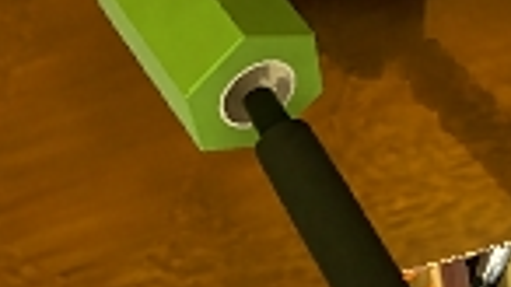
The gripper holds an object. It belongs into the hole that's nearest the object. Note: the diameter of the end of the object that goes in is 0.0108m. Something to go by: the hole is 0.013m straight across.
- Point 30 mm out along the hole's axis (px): (350, 218)
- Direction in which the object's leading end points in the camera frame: [-0.48, -0.78, 0.39]
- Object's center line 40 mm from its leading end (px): (365, 280)
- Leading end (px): (257, 98)
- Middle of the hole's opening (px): (258, 94)

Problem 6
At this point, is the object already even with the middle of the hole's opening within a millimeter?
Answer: Yes
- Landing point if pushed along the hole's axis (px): (256, 95)
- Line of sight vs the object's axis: 52.3 deg
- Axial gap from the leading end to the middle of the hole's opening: 0.5 mm

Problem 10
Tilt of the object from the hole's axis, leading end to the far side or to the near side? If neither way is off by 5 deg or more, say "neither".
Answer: neither
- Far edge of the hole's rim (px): (272, 114)
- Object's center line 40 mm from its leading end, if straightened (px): (384, 267)

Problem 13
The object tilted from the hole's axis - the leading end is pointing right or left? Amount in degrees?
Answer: Right, 5.0 deg

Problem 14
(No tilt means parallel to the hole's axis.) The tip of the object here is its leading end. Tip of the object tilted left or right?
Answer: Right
